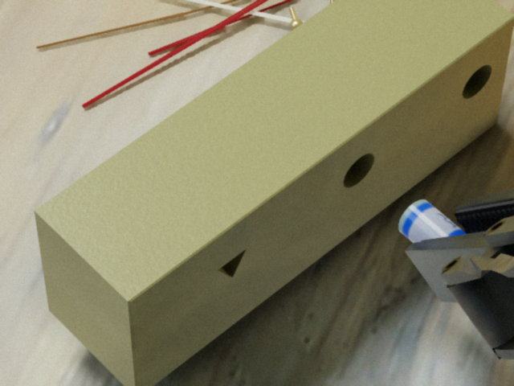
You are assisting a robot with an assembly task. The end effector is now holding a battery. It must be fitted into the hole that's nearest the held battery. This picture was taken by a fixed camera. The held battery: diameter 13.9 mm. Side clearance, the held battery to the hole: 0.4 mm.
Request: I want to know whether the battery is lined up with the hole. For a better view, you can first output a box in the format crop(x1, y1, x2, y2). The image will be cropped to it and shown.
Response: crop(290, 110, 460, 280)
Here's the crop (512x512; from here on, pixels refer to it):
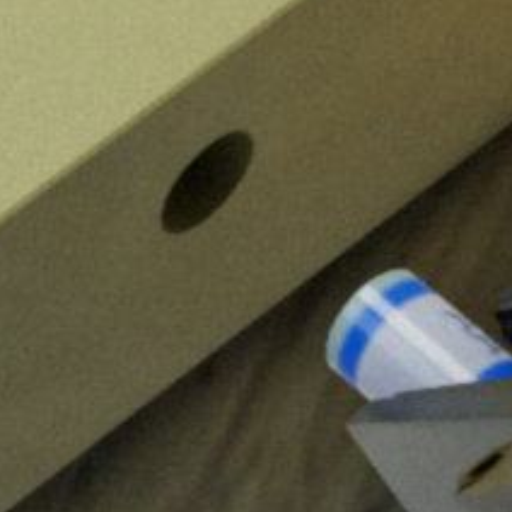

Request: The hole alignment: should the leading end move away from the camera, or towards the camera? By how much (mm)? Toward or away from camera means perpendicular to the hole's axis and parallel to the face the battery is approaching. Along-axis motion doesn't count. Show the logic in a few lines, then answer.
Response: Leading end at [368, 317], hole at [207, 182]
Gap along the axis ≈ 26.0 mm
Pushed straight in, it lands at [208, 179]
Its miss has a component of 1.1 px towards the camera
Scale that way ≈ 3.5 px/mm
Offset = 1.1 / 3.5 = 0.3 mm
=> Away, 0.3 mm

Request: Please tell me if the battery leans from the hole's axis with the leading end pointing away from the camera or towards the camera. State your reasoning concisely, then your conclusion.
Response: If it were straight, the battery would be seen about 68° from end-on
It's seen about 63° from end-on
Its rear end leans 68 - 63 = 5° towards the camera, so its leading end points away from the camera
=> Away

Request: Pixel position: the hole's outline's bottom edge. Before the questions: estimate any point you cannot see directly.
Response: [165, 231]

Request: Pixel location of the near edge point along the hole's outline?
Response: [187, 165]

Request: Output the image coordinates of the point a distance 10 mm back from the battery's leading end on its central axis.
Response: [429, 368]

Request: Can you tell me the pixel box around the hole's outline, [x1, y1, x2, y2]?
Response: [160, 130, 253, 234]

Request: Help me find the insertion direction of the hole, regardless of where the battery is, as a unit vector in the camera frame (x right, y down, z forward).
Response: [-0.67, -0.60, 0.43]

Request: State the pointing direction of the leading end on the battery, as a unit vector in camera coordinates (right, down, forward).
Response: [-0.64, -0.57, 0.51]

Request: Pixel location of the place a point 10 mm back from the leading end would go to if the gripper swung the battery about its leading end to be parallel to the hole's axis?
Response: [431, 371]
